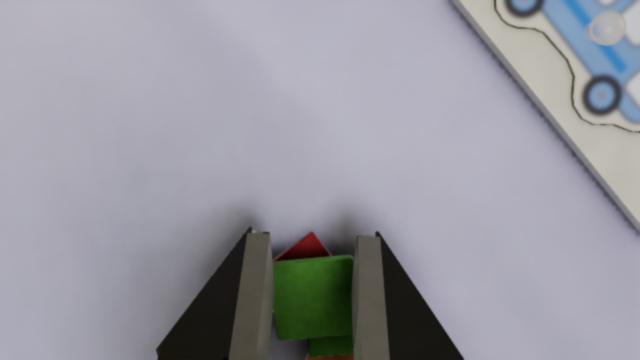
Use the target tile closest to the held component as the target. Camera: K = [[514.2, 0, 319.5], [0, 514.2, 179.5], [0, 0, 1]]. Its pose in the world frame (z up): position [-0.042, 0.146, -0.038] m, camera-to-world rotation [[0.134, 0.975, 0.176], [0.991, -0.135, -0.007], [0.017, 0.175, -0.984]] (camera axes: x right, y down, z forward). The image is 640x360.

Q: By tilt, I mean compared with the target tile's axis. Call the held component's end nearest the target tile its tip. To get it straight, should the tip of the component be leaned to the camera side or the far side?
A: Lean it 6° to the far side.
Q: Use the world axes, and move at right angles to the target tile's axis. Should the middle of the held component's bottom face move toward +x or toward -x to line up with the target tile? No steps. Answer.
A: +x
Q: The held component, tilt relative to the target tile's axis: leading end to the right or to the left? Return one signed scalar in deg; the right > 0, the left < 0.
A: 2
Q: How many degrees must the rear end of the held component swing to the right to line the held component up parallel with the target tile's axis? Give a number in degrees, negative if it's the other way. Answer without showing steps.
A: 2
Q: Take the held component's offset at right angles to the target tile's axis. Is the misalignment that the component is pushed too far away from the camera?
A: No
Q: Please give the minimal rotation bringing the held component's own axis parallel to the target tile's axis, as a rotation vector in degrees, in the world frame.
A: [-2, -6, 0]
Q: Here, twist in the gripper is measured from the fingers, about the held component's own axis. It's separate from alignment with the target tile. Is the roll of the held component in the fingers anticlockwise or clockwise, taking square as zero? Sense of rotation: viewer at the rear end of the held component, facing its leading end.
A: Anticlockwise
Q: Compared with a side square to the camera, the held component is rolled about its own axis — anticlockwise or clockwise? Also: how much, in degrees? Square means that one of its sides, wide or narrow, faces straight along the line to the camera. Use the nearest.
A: 9° anticlockwise
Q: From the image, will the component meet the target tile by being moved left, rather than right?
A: No
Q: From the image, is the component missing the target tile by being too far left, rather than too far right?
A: Yes
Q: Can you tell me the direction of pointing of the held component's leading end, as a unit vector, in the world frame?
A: [-0.10, 0.04, -0.99]
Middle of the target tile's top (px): (346, 317)
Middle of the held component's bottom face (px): (314, 295)
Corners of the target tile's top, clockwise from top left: (302, 281), (384, 274), (389, 351), (309, 358)
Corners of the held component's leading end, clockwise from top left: (267, 261), (352, 253), (359, 328), (278, 335)
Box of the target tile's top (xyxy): [302, 274, 389, 358]
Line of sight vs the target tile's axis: 25°
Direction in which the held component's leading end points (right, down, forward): [0.01, -0.27, 0.96]
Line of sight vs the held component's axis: 29°
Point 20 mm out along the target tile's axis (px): (351, 348)
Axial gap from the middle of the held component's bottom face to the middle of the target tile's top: 2.6 mm
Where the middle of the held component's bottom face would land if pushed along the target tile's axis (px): (314, 292)
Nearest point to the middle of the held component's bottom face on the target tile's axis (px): (347, 320)
